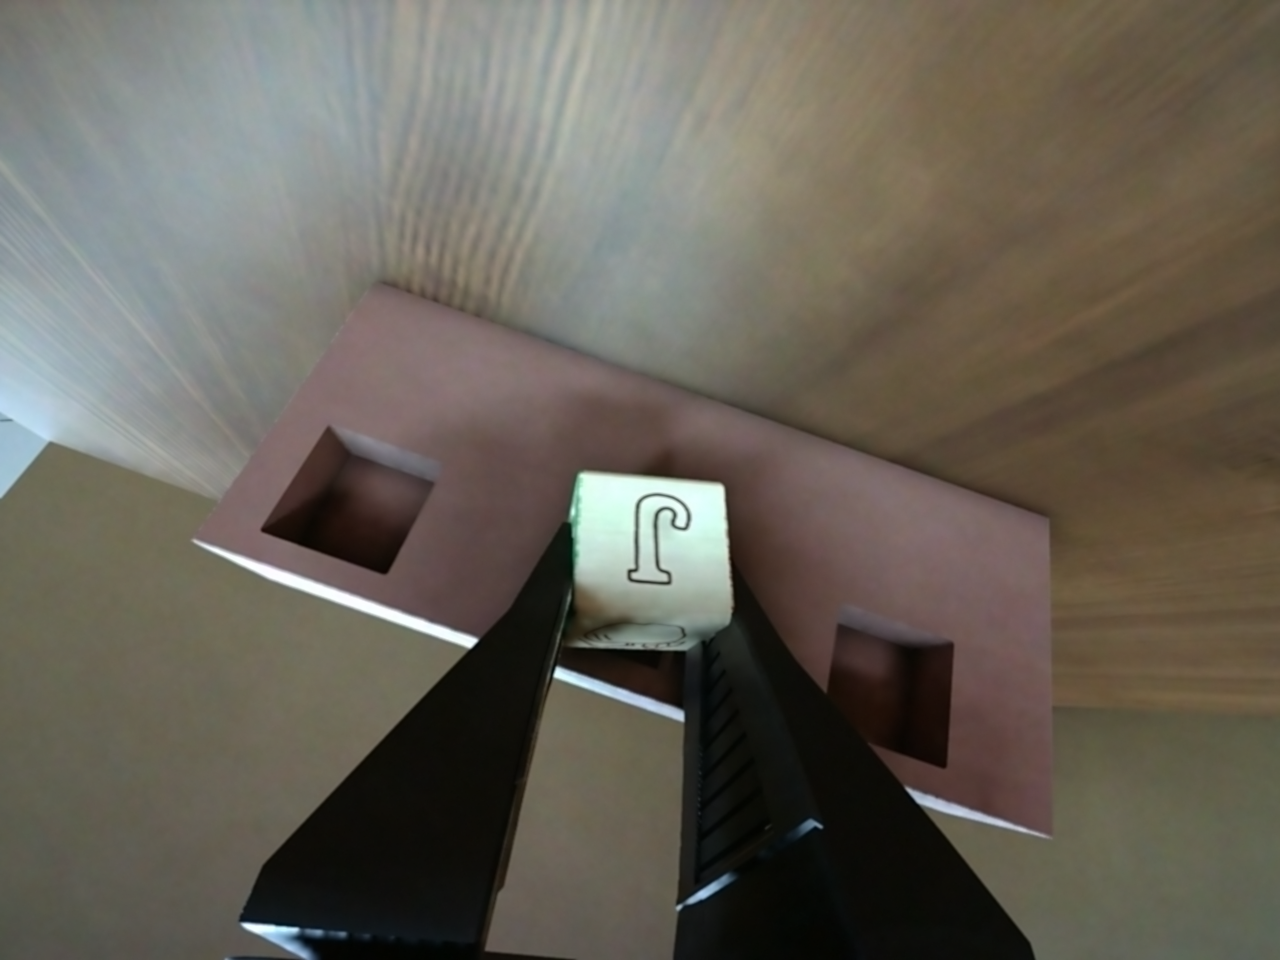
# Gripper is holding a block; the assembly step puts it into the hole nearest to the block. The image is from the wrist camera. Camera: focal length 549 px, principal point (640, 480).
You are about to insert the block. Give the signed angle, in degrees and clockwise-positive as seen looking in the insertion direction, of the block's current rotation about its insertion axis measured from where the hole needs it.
-17°

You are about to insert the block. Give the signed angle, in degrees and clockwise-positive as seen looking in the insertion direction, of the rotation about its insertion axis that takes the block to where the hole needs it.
+17°

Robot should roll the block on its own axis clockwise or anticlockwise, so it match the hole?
clockwise

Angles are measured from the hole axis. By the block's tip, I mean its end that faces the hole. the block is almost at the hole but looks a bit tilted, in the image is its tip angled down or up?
its tip is angled down.

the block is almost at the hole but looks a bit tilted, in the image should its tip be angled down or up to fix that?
its tip should be angled up.

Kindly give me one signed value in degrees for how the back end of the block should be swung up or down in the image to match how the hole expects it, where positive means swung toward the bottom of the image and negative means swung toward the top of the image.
+4°

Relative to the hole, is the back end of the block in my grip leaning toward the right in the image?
Yes

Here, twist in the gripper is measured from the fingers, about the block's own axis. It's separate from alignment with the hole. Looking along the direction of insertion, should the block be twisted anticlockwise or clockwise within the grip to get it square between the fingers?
clockwise

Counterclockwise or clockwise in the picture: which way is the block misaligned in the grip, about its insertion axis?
counterclockwise

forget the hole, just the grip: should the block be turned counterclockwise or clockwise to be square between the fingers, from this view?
clockwise
